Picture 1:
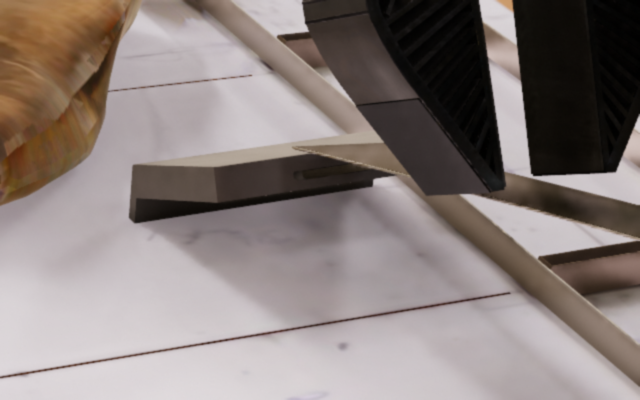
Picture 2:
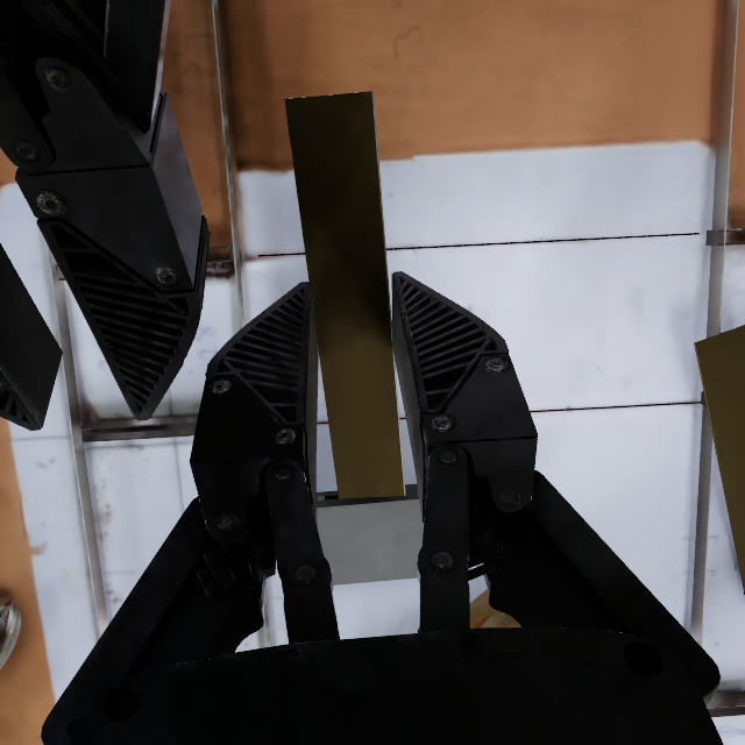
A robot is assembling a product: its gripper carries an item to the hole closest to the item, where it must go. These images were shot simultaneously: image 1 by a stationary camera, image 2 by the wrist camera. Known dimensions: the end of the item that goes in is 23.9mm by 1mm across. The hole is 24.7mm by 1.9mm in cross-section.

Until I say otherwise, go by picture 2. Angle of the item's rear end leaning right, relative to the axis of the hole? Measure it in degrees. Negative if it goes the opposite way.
-1

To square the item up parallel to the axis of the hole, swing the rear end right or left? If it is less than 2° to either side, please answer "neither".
neither

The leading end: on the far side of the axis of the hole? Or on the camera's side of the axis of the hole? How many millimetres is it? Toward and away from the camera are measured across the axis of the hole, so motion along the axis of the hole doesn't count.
6 mm to the camera's side

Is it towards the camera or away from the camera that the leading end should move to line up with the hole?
away
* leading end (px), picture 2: (372,496)
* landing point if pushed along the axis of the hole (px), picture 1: (327,146)

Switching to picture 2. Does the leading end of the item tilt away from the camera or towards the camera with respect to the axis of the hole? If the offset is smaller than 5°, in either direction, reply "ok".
towards

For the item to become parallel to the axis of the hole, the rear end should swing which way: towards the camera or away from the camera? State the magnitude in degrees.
8° towards
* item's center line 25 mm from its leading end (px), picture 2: (365,437)

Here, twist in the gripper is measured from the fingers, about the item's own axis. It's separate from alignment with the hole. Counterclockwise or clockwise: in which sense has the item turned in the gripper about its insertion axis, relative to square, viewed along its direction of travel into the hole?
Clockwise

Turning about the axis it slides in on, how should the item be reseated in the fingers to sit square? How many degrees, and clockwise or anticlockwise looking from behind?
5 degrees anticlockwise
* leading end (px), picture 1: (337,146)
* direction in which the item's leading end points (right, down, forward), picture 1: [-0.52, -0.15, 0.84]
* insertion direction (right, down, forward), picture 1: [-0.49, -0.02, 0.87]
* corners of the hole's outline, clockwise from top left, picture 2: (324,496), (391,490), (391,494), (324,499)
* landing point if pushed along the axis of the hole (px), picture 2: (372,505)
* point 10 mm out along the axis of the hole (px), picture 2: (356,475)
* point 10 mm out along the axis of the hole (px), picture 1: (371,168)
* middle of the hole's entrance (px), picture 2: (357,495)

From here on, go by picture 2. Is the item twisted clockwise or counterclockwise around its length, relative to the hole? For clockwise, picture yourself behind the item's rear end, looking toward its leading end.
clockwise
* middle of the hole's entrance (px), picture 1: (349,168)

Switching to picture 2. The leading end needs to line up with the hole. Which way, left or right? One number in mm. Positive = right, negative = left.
-5

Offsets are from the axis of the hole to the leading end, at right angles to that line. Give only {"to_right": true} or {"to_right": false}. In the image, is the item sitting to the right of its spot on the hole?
{"to_right": true}
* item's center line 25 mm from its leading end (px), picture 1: (397,161)

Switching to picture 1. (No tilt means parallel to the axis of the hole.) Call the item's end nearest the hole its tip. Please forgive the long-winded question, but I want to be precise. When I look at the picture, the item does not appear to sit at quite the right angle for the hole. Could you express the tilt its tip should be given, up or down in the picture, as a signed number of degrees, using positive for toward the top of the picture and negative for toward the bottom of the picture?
-7°
